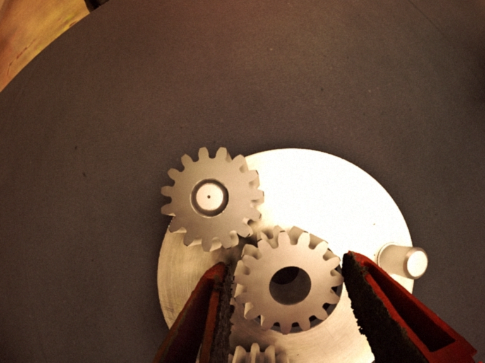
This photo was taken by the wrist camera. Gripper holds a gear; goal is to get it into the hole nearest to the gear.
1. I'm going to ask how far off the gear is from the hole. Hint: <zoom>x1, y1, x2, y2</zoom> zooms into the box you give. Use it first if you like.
<zoom>190, 133, 420, 363</zoom>
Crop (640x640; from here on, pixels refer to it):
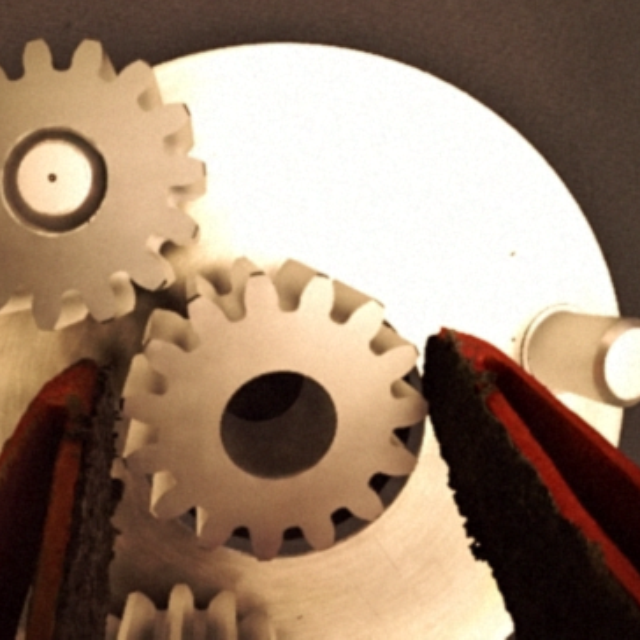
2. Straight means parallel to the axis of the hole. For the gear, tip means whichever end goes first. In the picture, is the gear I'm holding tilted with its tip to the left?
Yes
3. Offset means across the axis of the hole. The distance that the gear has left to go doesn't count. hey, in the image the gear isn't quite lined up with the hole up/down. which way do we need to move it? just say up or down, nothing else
down
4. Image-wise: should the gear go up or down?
Down
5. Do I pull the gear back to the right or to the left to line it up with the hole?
right
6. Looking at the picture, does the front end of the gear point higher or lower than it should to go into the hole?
higher
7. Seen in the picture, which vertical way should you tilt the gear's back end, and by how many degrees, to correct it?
Up, 5°
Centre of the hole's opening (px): (284, 426)
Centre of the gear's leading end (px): (258, 379)
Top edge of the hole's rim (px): (285, 283)
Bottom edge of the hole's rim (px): (280, 557)
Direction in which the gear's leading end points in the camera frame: [0.05, 0.09, 0.99]
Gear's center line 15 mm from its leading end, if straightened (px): (266, 395)
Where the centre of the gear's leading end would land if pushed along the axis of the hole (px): (257, 375)
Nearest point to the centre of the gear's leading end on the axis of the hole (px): (287, 431)
